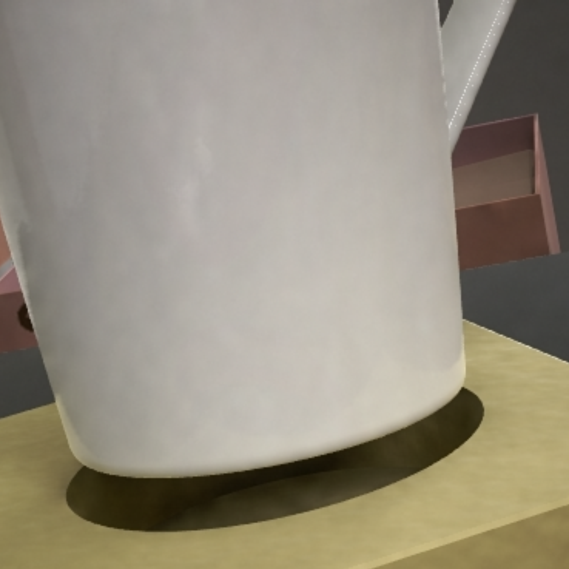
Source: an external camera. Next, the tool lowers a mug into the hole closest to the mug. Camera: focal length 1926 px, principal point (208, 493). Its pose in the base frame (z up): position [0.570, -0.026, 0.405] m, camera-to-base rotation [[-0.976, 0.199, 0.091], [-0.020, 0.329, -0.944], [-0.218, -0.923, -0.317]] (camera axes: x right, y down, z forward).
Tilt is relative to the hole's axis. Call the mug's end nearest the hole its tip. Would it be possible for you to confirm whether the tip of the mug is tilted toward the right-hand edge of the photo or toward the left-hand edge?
It is tilted toward the left-hand edge.
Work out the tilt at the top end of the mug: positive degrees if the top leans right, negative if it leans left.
+2°
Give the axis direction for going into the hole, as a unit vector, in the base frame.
[0.00, 0.00, -1.00]
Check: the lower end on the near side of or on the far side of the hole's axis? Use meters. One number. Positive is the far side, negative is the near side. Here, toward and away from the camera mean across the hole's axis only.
0.0010
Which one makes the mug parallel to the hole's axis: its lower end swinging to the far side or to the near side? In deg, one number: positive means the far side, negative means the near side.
3
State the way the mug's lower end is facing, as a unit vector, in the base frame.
[0.03, 0.05, -1.00]
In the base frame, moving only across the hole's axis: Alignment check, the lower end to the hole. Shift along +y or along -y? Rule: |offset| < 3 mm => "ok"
ok
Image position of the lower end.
(268, 415)
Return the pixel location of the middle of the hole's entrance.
(272, 447)
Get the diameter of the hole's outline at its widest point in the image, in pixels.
425
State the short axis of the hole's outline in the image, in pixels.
128
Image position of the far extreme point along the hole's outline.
(260, 390)
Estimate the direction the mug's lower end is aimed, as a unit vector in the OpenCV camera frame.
[0.19, 0.94, 0.27]
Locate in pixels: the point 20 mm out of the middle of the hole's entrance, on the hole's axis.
(248, 337)
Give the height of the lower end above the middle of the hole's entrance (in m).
0.0054
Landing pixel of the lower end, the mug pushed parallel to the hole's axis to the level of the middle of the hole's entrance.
(274, 445)
